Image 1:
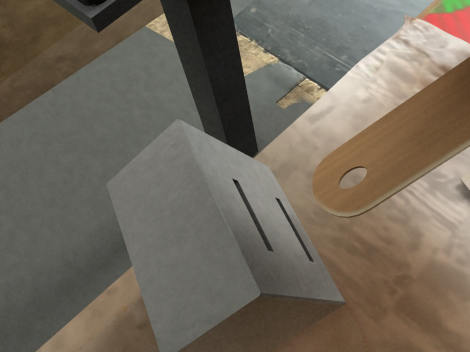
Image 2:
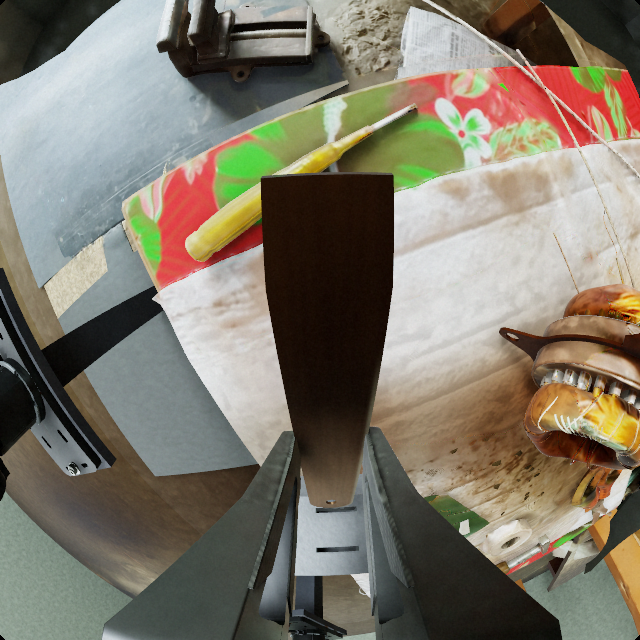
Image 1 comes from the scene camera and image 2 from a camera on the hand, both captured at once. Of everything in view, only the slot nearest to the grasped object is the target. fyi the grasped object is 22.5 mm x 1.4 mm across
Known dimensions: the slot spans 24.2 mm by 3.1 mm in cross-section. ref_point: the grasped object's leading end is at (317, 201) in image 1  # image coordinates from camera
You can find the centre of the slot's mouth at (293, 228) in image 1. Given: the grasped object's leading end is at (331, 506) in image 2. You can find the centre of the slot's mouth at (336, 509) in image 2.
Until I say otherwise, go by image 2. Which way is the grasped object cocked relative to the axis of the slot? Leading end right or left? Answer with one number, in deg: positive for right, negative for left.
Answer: 1
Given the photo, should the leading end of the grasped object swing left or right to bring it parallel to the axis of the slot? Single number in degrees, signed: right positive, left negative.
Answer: -1
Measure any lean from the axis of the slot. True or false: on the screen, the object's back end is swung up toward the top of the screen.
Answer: True
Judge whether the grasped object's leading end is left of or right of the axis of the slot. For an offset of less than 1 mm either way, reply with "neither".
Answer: left
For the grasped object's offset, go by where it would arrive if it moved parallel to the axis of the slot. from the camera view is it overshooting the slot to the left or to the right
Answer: to the left
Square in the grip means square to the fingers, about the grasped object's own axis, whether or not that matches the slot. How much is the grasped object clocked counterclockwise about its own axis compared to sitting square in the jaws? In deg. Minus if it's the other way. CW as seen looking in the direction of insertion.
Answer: 1
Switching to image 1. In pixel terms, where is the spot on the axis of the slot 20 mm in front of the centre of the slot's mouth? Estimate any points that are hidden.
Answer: (345, 191)
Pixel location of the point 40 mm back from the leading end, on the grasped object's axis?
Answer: (432, 125)
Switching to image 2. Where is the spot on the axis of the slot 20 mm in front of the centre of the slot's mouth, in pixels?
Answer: (337, 505)
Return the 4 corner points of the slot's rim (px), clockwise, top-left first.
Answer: (315, 508), (356, 506), (356, 511), (315, 512)
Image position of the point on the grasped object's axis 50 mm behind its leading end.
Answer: (331, 478)
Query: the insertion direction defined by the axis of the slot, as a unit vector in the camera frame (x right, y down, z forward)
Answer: [0.02, 0.67, 0.74]
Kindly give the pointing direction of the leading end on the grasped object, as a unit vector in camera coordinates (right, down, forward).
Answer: [0.03, 0.75, 0.66]
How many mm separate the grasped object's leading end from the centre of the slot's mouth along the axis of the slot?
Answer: 11 mm
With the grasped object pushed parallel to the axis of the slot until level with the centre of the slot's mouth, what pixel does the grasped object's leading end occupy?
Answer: (331, 508)
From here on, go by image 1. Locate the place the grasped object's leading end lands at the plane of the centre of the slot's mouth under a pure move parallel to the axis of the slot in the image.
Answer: (290, 221)
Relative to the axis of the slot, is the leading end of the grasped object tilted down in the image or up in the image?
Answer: up
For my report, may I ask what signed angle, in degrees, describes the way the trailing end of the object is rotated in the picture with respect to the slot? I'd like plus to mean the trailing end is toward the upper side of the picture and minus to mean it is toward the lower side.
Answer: -2°
